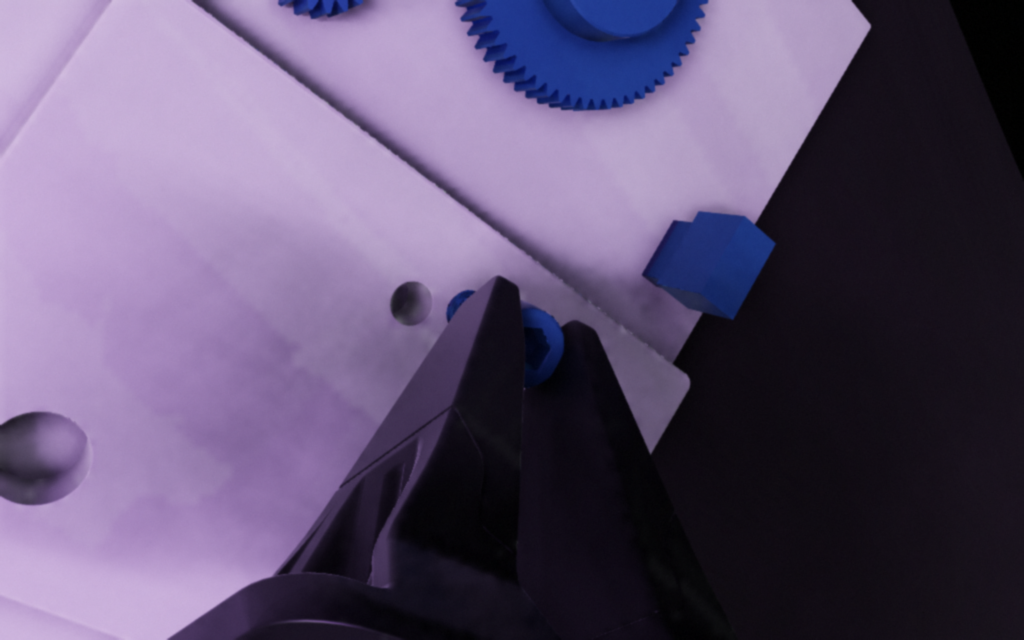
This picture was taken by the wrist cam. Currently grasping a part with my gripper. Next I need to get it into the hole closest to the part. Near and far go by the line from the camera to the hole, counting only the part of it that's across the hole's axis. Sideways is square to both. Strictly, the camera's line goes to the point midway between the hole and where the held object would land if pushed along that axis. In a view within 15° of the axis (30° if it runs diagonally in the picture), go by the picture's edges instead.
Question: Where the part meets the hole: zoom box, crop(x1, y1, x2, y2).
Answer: crop(370, 220, 550, 400)
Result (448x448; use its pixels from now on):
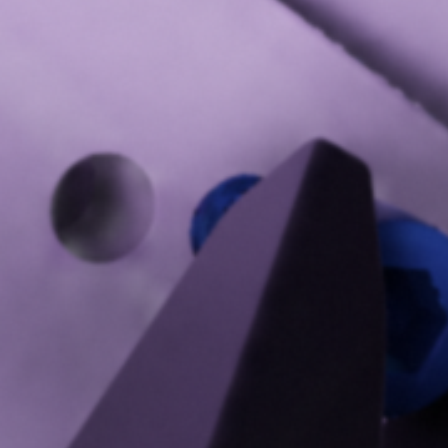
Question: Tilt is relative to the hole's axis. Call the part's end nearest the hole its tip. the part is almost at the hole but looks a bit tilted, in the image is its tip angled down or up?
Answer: its tip is angled up.
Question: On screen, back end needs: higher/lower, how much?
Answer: Higher, 3°
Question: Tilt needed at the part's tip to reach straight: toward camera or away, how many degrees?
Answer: Toward, 4°
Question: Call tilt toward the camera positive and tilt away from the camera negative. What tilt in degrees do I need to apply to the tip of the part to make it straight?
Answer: +4°
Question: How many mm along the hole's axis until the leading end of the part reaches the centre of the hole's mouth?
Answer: 22.3 mm
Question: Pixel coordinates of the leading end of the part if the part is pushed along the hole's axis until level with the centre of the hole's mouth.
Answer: (128, 182)
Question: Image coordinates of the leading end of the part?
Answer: (241, 227)
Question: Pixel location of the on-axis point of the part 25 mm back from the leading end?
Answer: (373, 304)
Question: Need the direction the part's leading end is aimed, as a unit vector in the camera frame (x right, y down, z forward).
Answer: [-0.38, -0.20, 0.90]
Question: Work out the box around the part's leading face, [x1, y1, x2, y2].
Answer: [188, 172, 293, 282]
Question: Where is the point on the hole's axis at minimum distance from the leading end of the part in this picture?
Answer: (215, 256)
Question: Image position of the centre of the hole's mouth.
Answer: (104, 208)
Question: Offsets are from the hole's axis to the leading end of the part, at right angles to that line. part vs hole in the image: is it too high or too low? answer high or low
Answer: high
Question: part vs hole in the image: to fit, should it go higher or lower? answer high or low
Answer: low
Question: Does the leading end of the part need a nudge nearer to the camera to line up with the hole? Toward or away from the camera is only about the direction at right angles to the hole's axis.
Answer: yes
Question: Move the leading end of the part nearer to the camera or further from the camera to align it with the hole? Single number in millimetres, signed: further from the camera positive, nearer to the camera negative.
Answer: -1.1
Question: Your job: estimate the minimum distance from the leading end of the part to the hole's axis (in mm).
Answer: 2.9 mm
